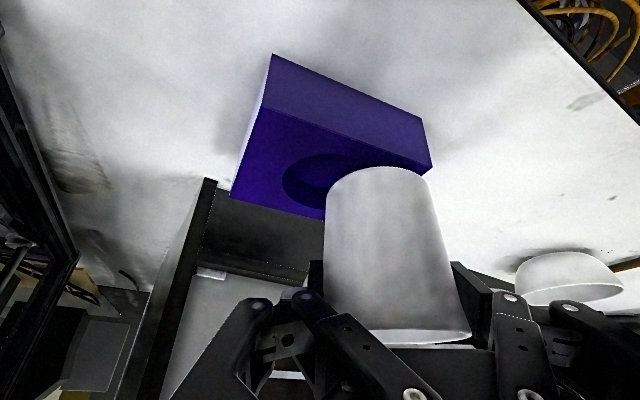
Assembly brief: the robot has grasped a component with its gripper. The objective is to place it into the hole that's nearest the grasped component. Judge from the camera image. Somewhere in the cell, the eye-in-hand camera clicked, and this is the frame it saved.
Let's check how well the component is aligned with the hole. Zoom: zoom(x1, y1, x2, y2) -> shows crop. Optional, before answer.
zoom(170, 10, 550, 390)
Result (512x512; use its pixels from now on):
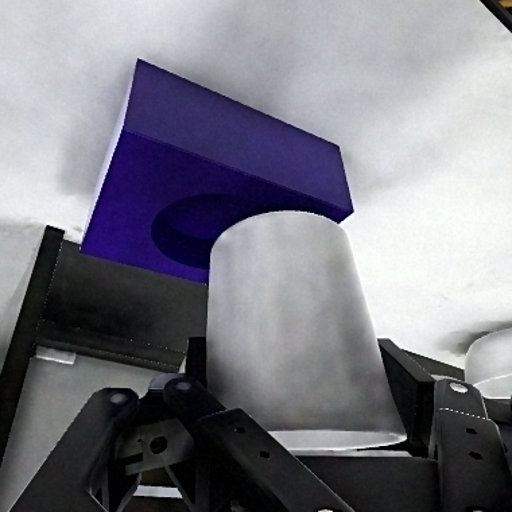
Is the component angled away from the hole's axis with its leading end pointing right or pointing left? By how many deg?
left, 1 deg
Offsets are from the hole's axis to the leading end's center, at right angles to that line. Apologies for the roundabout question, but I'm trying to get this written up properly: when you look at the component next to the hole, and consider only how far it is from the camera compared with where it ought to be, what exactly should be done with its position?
Move it farther from the camera
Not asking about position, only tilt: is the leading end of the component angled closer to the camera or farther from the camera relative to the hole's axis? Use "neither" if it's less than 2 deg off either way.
neither
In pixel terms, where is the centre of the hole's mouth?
(215, 237)
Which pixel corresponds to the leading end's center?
(277, 247)
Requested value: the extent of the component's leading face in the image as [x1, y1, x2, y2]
[214, 208, 344, 277]
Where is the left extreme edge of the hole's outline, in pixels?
(152, 239)
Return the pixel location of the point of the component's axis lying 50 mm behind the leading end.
(288, 353)
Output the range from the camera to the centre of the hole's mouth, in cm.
19.7 cm
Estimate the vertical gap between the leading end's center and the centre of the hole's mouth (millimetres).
13 mm
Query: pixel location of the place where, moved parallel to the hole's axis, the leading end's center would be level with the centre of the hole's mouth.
(276, 225)
